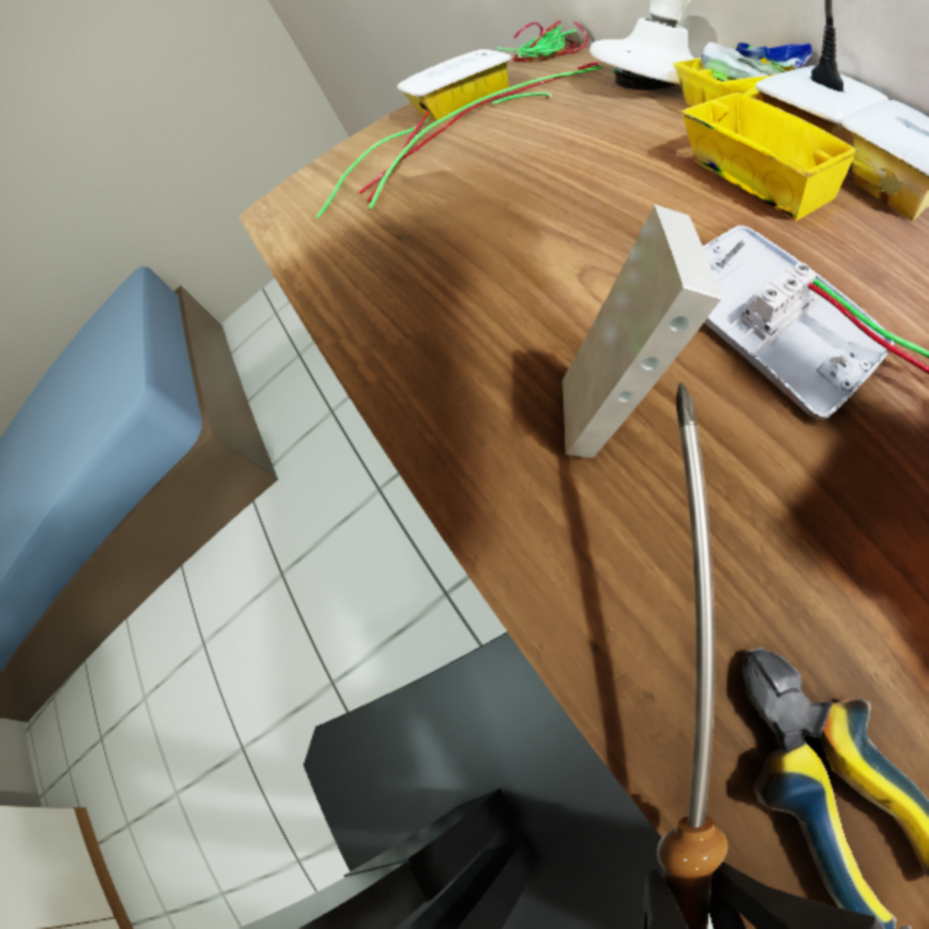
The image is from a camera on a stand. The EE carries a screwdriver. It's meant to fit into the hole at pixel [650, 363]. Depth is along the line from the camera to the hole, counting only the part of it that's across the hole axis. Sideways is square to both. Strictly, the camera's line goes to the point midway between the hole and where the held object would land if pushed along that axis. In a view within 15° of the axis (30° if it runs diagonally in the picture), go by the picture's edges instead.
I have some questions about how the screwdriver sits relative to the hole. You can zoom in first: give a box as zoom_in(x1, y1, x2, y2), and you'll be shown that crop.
zoom_in(600, 340, 750, 490)
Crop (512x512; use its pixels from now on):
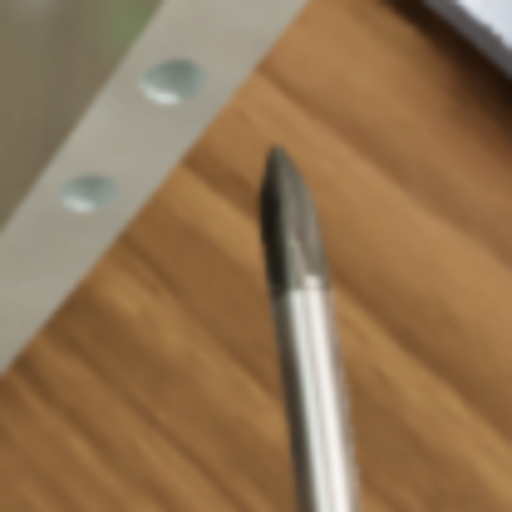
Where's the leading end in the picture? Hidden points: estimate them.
(275, 146)
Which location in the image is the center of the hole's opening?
(173, 81)
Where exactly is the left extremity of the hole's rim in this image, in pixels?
(140, 87)
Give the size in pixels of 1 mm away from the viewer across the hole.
6.0
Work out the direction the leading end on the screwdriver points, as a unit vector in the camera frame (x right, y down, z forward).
[-0.03, -0.98, 0.22]
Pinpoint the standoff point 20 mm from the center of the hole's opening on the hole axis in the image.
(203, 253)
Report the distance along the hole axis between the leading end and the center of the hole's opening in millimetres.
10 mm
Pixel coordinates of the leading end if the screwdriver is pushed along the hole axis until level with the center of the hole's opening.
(257, 61)
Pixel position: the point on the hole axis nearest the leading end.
(188, 165)
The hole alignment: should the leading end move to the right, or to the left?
left
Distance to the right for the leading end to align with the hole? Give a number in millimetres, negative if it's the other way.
-9
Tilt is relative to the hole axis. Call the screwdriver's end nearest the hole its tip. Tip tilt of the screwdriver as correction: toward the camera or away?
As correction, the tip should be tilted 13.4° away from the camera.
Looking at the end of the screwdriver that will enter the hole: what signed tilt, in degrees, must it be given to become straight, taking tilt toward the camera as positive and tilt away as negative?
-13.4°
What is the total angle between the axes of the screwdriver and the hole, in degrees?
13.4 deg
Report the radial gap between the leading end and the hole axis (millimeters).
9 mm
